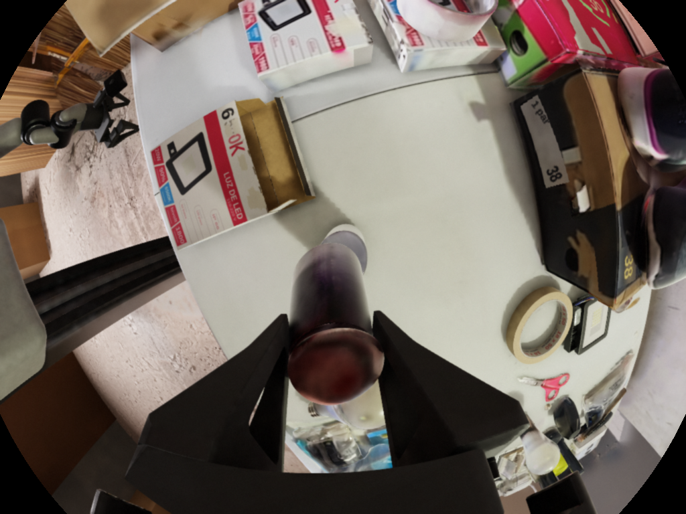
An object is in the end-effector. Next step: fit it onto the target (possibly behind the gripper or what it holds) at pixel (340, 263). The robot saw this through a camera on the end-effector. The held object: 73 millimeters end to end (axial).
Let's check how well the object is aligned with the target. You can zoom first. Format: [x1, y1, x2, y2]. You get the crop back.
[200, 180, 480, 460]
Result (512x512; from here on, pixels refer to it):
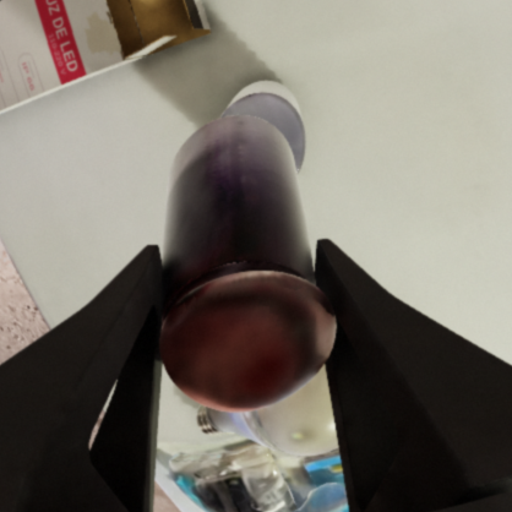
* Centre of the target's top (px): (256, 152)
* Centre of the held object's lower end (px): (230, 184)
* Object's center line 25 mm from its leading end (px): (233, 234)
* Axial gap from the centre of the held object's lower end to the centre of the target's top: 42.6 mm
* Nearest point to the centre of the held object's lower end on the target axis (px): (249, 186)
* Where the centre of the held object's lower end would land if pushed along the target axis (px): (241, 150)
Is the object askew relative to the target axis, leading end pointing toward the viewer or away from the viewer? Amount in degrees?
12° toward
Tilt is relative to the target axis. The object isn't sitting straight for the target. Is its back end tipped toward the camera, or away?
Away
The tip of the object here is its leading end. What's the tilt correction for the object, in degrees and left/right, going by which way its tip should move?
11° right
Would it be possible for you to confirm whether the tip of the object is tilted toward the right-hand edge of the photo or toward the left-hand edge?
It is tilted toward the left-hand edge.
